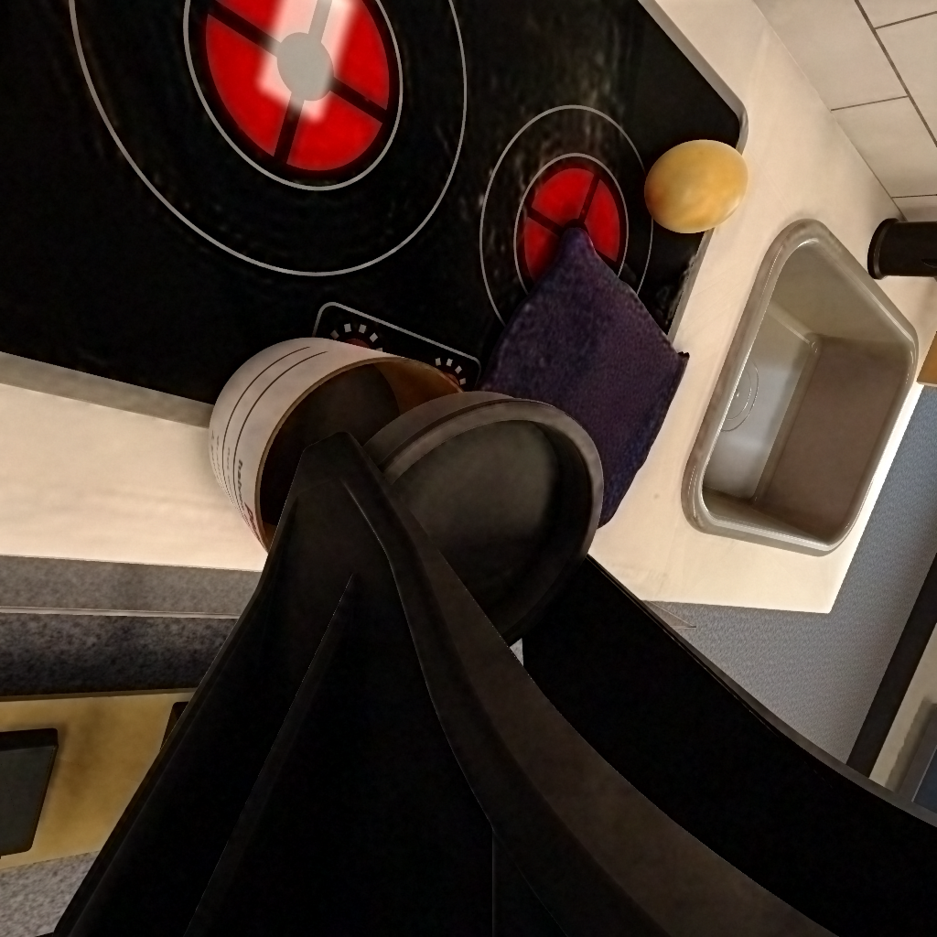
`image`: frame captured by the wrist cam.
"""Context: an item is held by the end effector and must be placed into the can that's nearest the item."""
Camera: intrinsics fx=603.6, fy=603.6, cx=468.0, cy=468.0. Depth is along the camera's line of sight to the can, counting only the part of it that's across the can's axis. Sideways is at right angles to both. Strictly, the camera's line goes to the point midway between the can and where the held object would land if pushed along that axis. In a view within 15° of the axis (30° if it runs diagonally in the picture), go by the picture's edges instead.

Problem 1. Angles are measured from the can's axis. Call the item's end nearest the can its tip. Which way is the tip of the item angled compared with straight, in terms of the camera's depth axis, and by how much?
Toward the camera, 5°
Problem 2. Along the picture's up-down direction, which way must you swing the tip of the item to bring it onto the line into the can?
Downward
